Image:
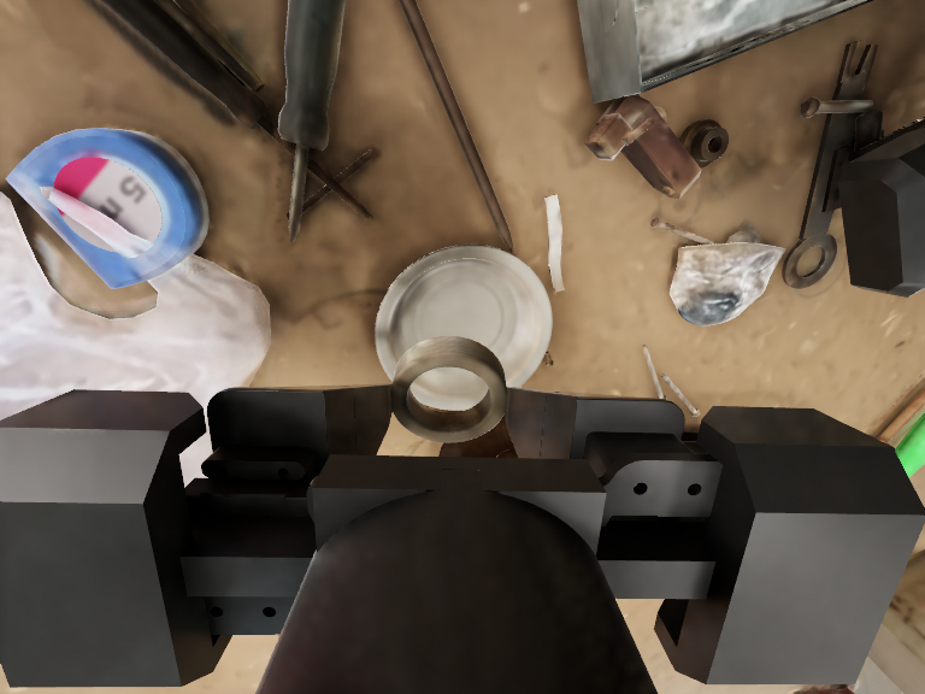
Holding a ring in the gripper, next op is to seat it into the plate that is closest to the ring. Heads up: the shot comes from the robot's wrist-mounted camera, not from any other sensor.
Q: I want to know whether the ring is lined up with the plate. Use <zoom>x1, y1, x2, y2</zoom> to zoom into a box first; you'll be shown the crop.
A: <zoom>260, 60, 670, 470</zoom>
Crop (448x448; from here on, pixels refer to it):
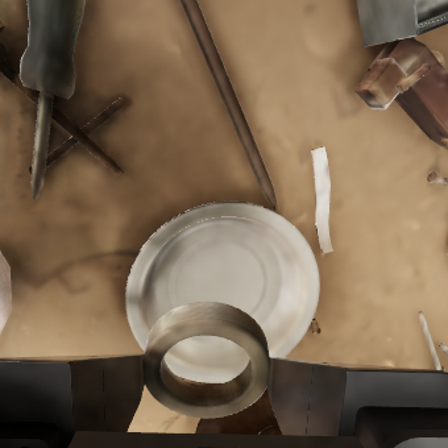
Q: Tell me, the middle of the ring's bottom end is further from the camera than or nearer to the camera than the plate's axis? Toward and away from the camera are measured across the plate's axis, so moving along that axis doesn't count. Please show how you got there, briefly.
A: Leading end at x=207, y=351, plate at x=226, y=301
Gap along the axis ≈ 55.9 mm
Pushed straight in, it lands at x=190, y=296
Its miss has a component of 18.0 px nearer to the camera
Scale that way ≈ 1.71 px/mm
Offset = 18.0 / 1.71 = 10.5 mm
=> Nearer
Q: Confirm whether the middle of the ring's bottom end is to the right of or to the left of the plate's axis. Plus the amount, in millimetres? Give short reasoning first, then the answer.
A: Leading end at x=207, y=351, plate at x=226, y=301
Gap along the axis ≈ 55.9 mm
Pushed straight in, it lands at x=190, y=296
Its miss has a component of 31.7 px to the left
Scale that way ≈ 1.9 px/mm
Offset = 31.7 / 1.9 = 16.7 mm
=> 16.7 mm left
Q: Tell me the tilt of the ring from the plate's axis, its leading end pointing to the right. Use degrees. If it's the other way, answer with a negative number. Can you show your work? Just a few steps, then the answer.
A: Leading end at x=207, y=351
10 mm back along its center line: x=206, y=368
If it were straight, that would be at x=211, y=365
The difference has a component of 5.1 px to the left
At about 2.59 px/mm, that's 5.1 / 2.59 = 2.0 mm
Its rear end leans asin(2.0 / 10) = 12° that way, so its leading end points to the right
=> 12
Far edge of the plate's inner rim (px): x=252, y=371
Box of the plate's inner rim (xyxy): [133, 209, 313, 378]
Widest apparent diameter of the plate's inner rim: 184 px
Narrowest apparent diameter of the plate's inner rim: 164 px
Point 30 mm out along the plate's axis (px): x=238, y=328
